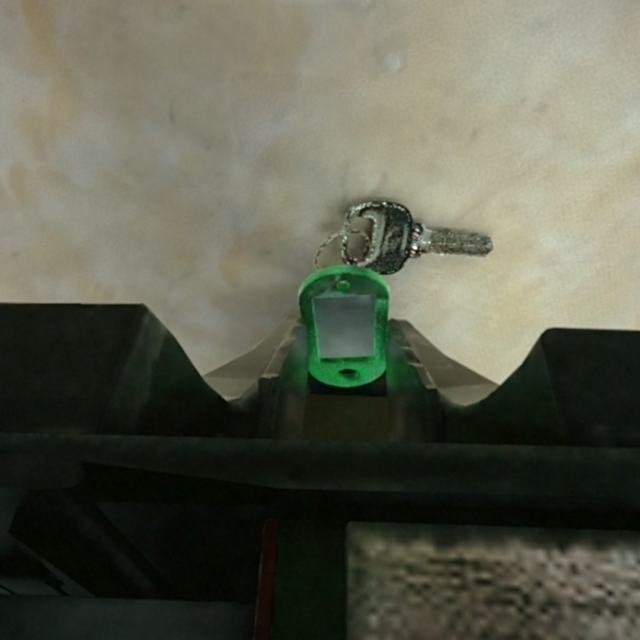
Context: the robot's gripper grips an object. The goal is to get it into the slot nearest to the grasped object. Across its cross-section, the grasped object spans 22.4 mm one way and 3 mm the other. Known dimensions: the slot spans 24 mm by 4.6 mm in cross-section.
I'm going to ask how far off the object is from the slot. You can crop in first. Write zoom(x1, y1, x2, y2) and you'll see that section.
zoom(250, 270, 470, 490)
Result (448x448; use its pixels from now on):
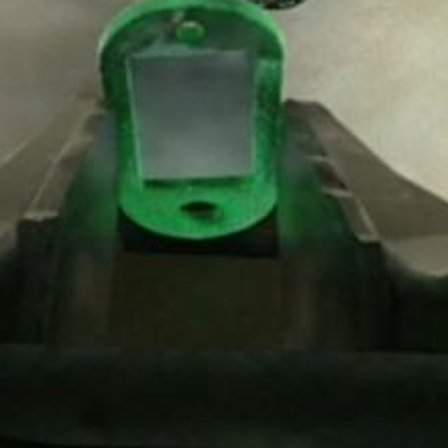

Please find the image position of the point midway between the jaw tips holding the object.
[196, 88]

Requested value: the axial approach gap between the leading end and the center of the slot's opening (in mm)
3 mm

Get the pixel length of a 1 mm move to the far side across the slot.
6.2

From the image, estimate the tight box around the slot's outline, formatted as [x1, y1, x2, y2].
[115, 226, 281, 259]

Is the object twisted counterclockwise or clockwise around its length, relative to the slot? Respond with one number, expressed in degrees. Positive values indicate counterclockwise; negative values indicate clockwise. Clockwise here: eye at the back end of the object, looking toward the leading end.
6

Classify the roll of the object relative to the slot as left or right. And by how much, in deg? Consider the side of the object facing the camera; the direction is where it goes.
Right, 6°

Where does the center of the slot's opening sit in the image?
[198, 242]

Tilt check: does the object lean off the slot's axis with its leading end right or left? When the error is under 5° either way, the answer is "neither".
neither

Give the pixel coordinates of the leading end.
[199, 231]

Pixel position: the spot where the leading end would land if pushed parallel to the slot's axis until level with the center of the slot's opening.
[200, 240]

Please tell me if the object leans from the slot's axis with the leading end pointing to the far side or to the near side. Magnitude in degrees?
Near side, 5°

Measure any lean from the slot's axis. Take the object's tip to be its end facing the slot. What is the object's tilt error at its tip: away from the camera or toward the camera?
The tip is off by 5° toward the camera.

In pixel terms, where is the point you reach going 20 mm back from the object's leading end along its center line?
[195, 149]

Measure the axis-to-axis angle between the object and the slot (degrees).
5°
